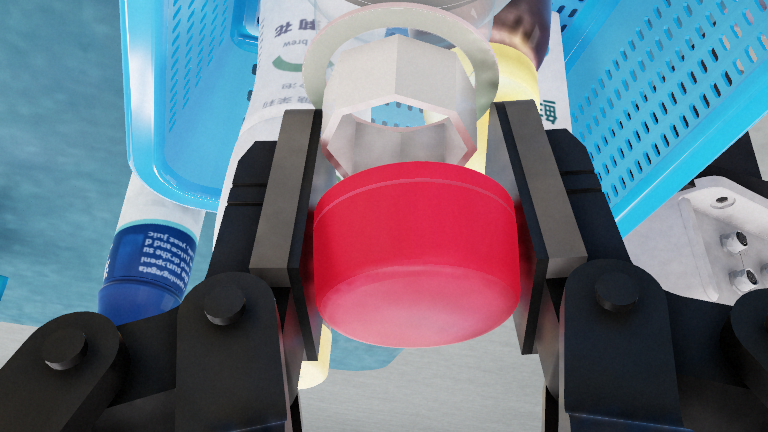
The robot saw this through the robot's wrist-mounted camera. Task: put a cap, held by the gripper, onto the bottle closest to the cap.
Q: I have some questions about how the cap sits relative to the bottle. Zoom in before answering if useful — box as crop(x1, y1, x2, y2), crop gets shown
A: crop(270, 50, 590, 370)
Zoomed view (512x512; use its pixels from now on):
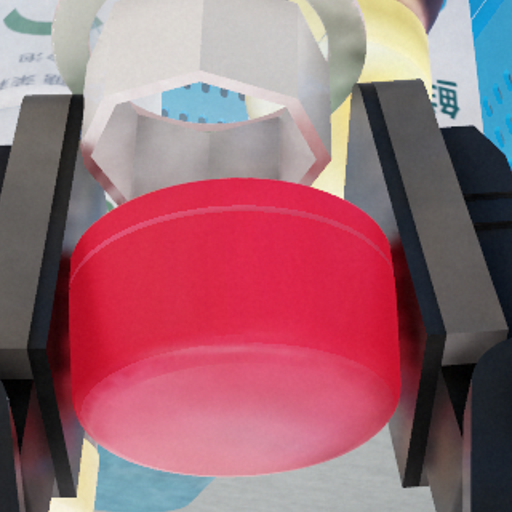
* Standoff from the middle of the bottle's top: 11.1 mm
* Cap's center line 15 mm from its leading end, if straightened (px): (225, 413)
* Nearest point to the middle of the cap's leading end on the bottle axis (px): (197, 251)
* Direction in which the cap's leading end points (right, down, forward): [-0.02, -0.85, 0.53]
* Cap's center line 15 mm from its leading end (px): (236, 413)
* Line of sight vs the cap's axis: 58°
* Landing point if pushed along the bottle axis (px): (232, 178)
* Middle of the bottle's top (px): (202, 157)
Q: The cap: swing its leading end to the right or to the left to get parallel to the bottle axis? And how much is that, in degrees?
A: Right, 4°
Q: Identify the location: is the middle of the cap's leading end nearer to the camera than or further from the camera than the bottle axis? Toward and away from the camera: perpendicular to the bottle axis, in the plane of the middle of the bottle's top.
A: Further
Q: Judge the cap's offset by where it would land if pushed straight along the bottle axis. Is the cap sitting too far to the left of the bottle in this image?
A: No
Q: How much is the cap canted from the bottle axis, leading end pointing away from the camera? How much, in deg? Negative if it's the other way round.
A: -1
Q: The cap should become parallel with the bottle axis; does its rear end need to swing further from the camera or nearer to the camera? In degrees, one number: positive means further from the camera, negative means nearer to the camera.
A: -1
